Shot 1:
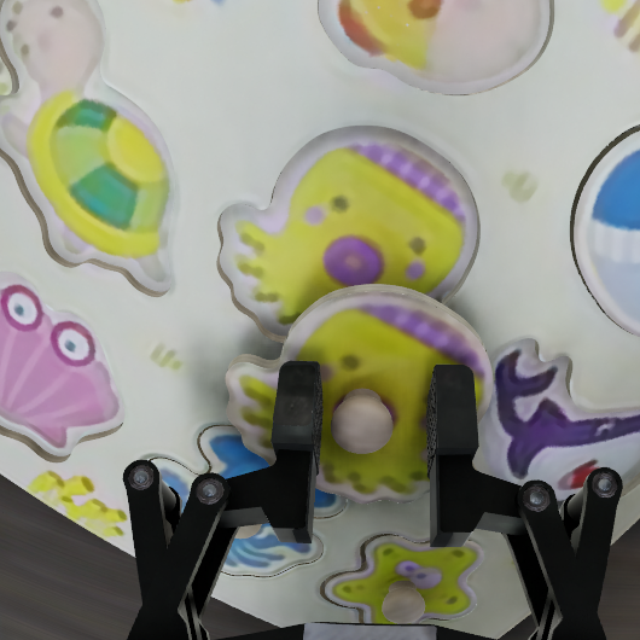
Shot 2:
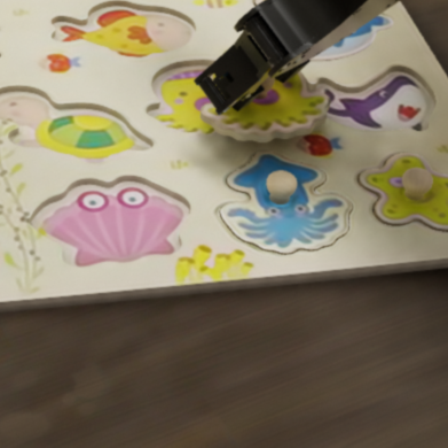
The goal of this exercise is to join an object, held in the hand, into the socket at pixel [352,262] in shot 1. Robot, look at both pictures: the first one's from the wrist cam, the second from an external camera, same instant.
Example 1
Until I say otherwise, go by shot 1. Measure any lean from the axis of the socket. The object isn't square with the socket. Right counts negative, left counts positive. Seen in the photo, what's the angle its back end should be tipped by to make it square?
-1.7°
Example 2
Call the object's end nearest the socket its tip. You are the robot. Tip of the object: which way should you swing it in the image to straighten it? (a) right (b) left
b
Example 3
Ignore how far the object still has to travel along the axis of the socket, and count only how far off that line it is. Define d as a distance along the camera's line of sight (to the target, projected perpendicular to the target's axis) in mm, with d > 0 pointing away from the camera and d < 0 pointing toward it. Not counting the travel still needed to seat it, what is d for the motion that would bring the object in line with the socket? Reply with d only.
-29.8
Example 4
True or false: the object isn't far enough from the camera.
False
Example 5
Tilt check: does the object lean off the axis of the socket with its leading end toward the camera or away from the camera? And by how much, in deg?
toward, 3.3°
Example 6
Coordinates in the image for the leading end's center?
(361, 405)
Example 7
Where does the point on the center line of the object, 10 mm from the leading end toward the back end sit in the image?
(360, 433)
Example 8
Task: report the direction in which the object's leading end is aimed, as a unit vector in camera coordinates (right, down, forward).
[0.05, -0.30, 0.95]
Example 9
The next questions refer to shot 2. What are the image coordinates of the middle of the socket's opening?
(207, 97)
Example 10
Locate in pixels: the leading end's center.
(261, 102)
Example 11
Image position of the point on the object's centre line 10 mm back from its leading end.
(264, 85)
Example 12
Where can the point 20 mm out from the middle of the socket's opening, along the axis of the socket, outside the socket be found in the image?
(211, 62)
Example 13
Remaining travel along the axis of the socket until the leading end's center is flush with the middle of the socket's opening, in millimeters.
12.6 mm
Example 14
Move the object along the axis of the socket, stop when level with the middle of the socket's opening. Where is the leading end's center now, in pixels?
(258, 125)
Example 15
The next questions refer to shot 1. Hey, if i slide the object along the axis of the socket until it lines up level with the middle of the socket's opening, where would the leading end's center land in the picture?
(361, 378)
